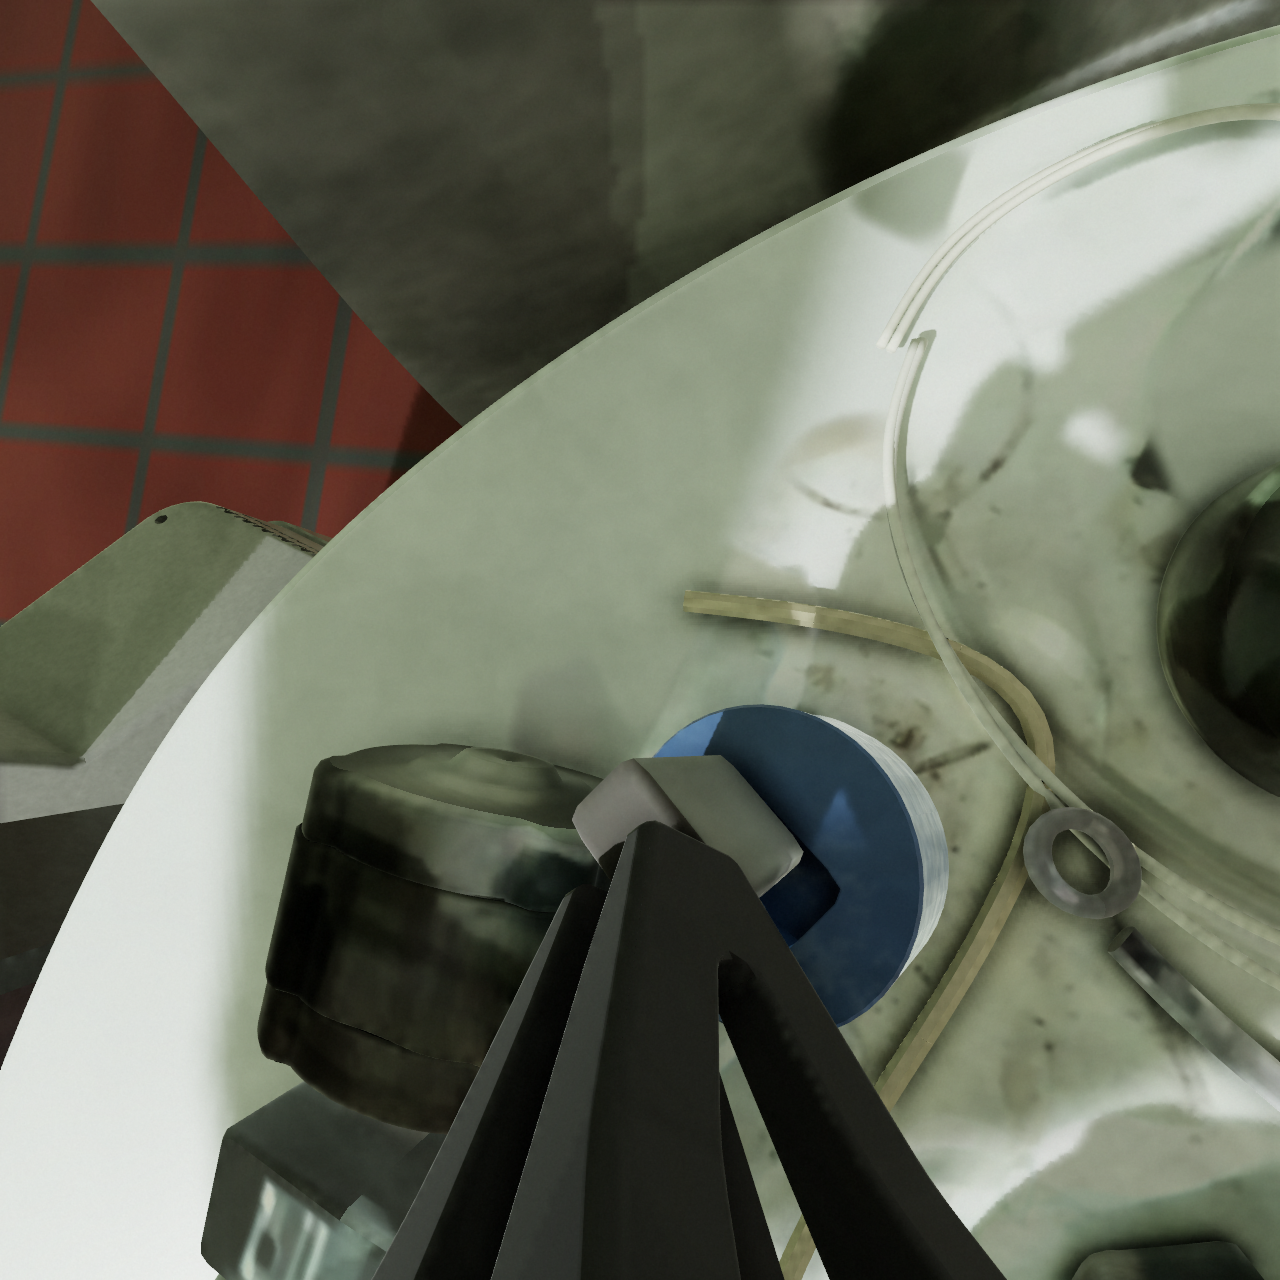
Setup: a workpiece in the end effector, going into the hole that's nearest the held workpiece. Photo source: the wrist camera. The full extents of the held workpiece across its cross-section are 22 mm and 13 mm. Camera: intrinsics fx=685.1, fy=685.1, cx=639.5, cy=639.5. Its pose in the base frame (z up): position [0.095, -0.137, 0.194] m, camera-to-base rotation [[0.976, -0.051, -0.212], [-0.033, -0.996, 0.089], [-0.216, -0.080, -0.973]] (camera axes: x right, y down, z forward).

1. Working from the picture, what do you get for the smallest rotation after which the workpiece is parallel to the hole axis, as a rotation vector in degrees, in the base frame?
[-3, -5, 0]
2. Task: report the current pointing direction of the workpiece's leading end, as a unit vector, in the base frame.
[0.22, -0.07, -0.97]
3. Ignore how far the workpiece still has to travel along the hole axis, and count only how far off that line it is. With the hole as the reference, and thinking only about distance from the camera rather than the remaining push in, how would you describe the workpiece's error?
Further from the camera than the target
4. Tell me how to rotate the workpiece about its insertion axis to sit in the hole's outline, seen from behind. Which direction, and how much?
Counterclockwise, 3 degrees
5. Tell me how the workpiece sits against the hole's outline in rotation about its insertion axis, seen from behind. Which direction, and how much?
Clockwise, 3 degrees
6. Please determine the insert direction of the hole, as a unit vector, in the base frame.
[0.30, -0.13, -0.94]
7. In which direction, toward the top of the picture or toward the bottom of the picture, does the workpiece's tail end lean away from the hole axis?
Down
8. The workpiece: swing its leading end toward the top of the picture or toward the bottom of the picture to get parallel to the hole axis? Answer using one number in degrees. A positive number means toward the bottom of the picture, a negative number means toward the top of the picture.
4
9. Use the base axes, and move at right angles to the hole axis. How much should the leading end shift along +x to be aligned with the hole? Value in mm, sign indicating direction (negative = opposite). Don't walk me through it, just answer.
1.8
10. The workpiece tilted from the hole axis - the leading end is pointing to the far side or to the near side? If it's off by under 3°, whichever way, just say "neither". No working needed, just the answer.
Far side
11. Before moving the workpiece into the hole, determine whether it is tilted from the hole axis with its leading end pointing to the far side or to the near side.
Far side
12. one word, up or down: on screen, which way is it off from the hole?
up
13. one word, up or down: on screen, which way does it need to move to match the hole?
down
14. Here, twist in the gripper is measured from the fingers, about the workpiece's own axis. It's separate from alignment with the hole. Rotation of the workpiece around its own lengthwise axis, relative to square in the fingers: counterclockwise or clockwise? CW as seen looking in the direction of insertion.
Counterclockwise
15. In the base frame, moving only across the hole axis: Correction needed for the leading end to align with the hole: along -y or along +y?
-y
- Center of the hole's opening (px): (753, 862)
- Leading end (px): (737, 824)
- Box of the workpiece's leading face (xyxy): [670, 749, 811, 903]
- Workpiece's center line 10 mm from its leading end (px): (717, 831)
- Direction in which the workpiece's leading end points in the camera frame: [0.43, 0.14, 0.89]
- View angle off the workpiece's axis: 19°
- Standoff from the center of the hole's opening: 1.9 mm
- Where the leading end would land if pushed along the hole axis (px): (741, 824)
